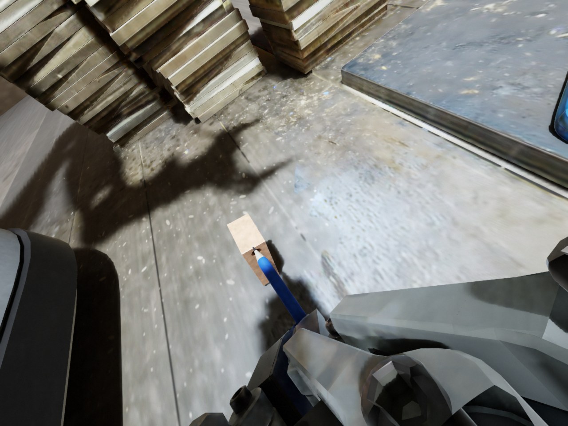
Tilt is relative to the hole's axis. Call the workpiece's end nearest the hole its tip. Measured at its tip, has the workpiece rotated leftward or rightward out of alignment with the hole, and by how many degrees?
Leftward, 4.1°

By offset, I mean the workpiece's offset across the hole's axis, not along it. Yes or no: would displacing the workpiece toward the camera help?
No

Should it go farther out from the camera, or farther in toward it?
Farther out from the camera, 9.7 mm.

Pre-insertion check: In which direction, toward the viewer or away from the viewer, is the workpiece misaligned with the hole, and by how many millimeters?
Toward the viewer, 9.7 mm
